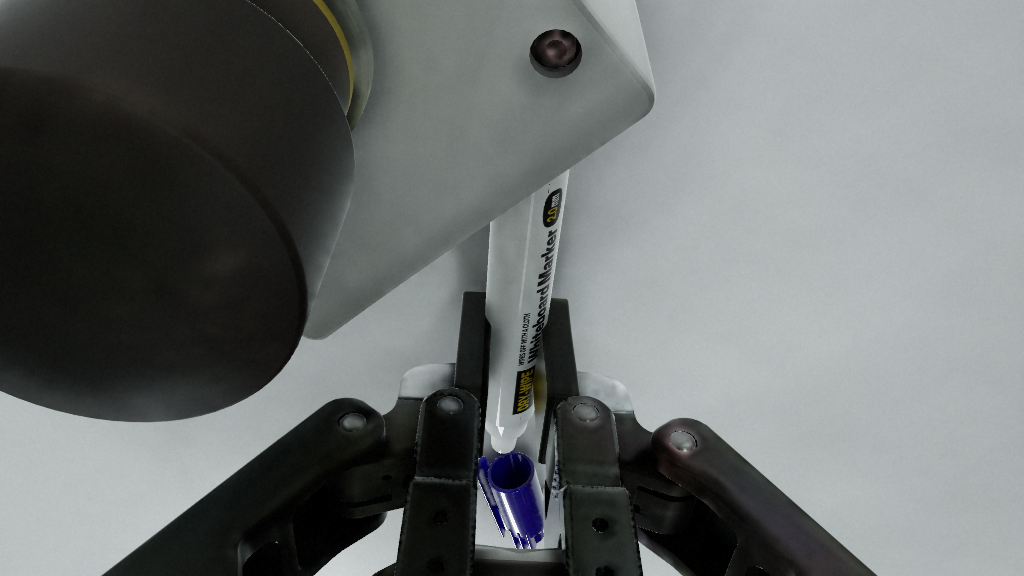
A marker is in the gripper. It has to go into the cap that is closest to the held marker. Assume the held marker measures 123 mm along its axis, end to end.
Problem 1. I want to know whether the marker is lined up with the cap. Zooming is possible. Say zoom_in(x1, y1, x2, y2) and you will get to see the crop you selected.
zoom_in(410, 410, 550, 550)
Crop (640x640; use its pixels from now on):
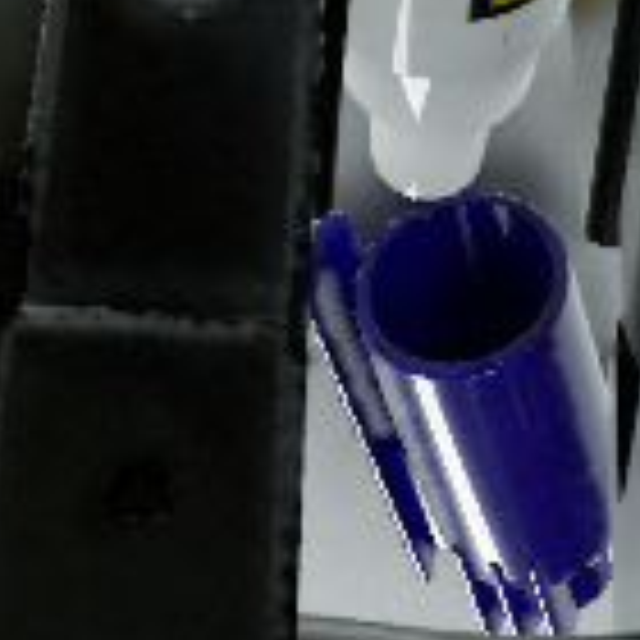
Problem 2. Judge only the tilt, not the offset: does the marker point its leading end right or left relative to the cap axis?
left
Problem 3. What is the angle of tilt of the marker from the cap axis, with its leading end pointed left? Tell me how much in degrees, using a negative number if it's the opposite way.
12.0
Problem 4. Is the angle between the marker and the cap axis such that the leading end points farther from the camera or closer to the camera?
farther
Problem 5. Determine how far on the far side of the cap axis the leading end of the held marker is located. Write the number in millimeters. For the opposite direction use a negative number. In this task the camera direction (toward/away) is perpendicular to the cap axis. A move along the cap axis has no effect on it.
-3
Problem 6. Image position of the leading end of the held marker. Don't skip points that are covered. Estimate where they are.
(421, 207)
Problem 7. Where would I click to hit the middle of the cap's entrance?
(460, 281)
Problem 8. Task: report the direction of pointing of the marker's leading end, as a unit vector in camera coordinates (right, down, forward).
[-0.06, 0.67, 0.74]
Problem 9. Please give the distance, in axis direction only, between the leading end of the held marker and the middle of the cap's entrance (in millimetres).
13 mm
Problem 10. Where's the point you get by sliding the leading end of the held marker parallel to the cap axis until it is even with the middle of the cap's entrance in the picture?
(458, 317)
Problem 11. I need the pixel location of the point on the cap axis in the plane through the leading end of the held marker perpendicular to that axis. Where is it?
(423, 170)
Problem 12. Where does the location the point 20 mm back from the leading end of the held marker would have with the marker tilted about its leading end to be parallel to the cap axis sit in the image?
(357, 18)
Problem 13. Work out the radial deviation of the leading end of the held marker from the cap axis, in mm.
3 mm
